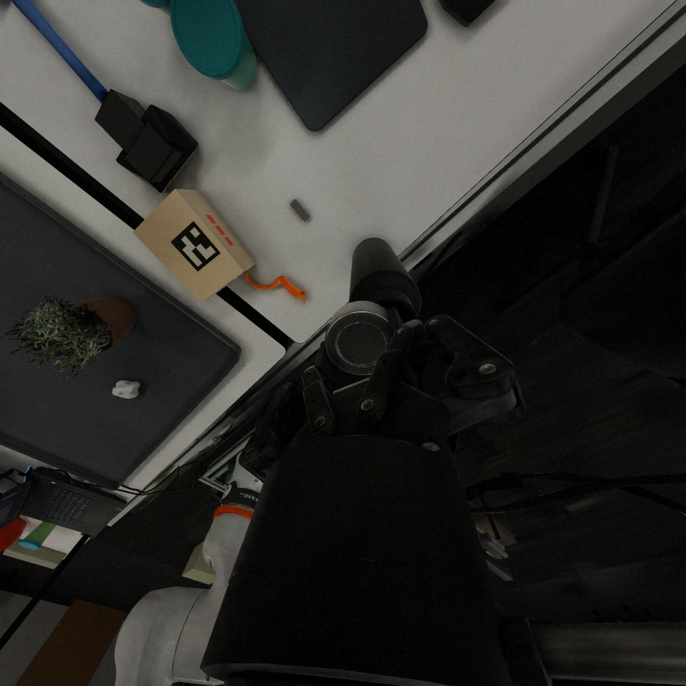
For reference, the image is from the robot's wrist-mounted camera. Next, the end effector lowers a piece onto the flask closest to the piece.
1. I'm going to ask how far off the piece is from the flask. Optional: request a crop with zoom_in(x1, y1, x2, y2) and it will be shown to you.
zoom_in(270, 250, 480, 460)
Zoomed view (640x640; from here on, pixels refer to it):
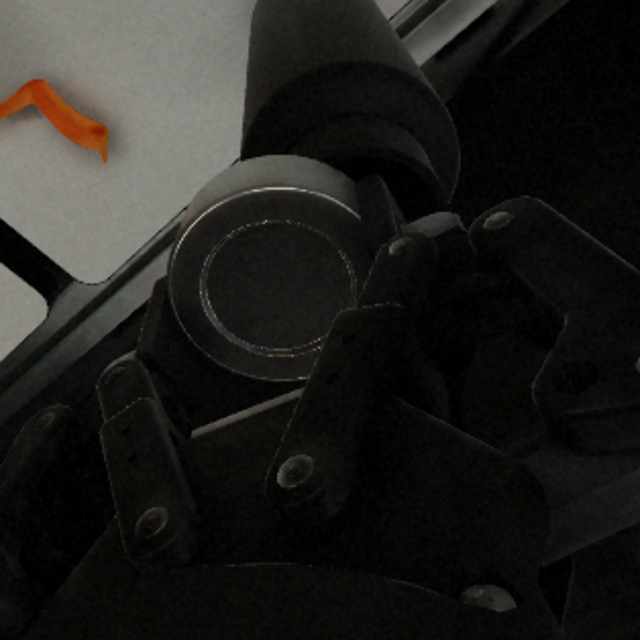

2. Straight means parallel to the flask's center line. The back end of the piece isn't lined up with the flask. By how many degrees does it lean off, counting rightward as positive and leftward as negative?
-3°

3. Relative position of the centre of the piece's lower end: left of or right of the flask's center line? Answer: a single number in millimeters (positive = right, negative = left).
-23

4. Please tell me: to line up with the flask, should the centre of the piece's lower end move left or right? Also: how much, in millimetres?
right, 23 mm

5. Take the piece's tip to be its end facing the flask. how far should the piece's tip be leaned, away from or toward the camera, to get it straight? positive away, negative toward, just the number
-2°

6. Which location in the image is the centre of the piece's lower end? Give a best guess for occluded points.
[280, 252]

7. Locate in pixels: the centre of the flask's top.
[362, 227]

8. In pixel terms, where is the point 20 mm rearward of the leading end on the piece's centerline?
[278, 288]

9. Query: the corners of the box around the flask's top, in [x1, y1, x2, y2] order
[276, 146, 450, 300]

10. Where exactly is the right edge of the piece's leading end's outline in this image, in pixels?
[385, 239]

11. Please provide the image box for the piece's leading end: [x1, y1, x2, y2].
[178, 154, 385, 339]

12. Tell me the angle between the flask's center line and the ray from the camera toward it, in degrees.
27 degrees

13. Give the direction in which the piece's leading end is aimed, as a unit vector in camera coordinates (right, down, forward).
[0.10, -0.48, 0.87]

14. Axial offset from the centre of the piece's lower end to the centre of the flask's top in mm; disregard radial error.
11 mm

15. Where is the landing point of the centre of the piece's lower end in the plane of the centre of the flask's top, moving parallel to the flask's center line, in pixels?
[280, 234]

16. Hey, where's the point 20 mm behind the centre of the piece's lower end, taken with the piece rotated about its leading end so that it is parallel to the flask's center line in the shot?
[282, 290]

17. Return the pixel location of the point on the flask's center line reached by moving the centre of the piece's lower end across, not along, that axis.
[367, 246]
